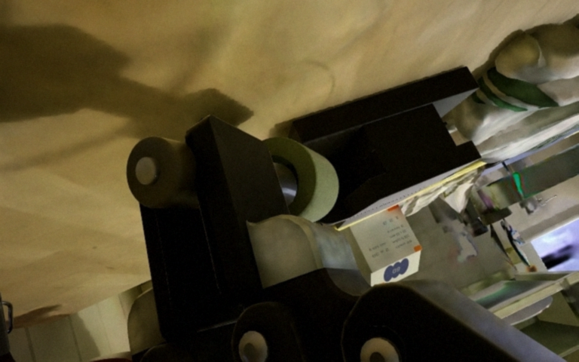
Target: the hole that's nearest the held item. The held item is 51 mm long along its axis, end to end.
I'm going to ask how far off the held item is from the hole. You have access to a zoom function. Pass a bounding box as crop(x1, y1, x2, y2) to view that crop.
crop(170, 120, 380, 330)
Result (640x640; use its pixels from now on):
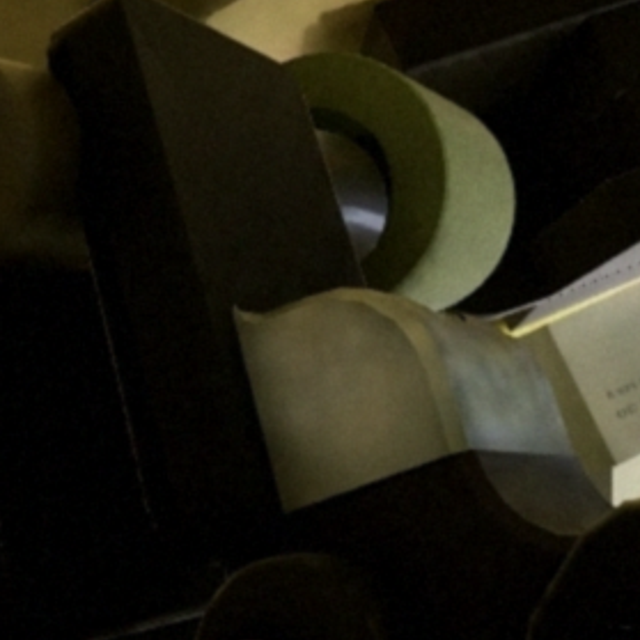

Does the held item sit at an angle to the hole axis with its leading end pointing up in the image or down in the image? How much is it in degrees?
Up, 3°

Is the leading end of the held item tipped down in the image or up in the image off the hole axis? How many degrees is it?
Up, 3°

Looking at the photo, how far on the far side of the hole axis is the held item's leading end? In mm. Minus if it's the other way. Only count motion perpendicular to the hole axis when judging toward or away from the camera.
-3.3

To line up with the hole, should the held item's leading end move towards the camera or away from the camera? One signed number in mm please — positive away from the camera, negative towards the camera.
3.3

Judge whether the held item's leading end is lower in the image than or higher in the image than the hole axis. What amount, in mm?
Lower, 1.7 mm

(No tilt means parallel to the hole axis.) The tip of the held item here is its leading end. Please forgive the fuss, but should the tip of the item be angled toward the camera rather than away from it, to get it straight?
No

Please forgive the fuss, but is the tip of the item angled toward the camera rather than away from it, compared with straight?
Yes
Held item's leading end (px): [329, 202]
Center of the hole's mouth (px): [319, 182]
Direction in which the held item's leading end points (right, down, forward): [0.43, 0.05, 0.90]
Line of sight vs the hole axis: 24°
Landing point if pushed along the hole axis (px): [344, 205]
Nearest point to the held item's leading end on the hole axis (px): [303, 178]
